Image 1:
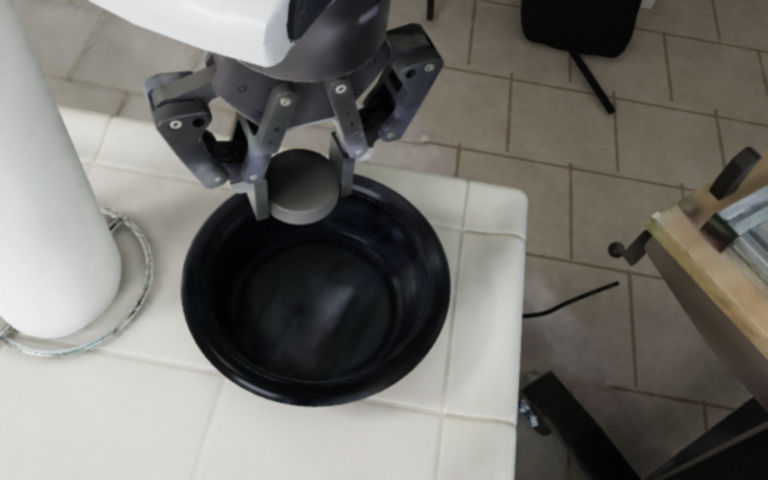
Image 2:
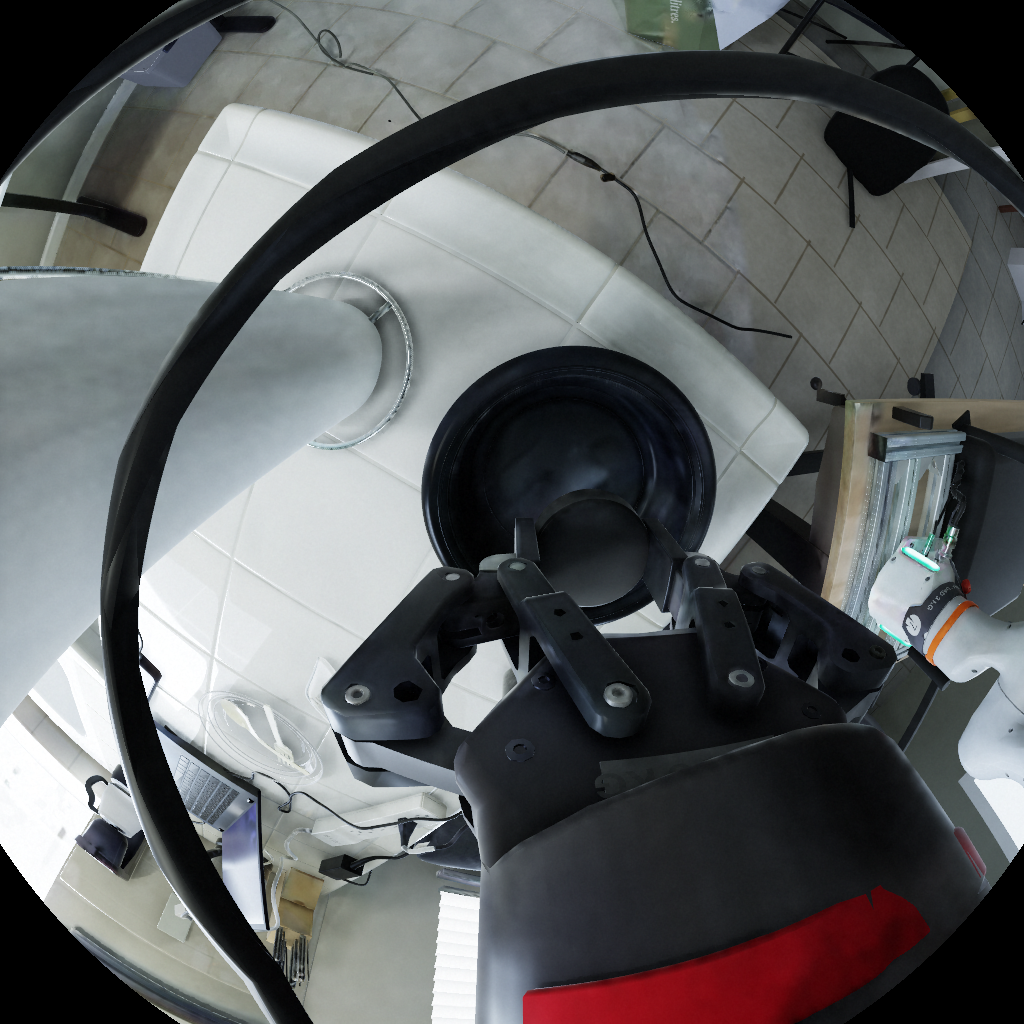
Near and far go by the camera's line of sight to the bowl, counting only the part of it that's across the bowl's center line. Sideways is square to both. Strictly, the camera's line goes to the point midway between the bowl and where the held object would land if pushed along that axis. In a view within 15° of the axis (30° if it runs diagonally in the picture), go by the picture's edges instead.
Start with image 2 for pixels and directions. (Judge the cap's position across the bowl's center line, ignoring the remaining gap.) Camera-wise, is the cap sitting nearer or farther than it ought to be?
nearer

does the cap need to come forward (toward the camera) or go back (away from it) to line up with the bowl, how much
back, 15.3 mm

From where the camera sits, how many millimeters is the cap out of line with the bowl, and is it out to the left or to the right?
1.1 mm, to the left

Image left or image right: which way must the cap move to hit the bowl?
Image right
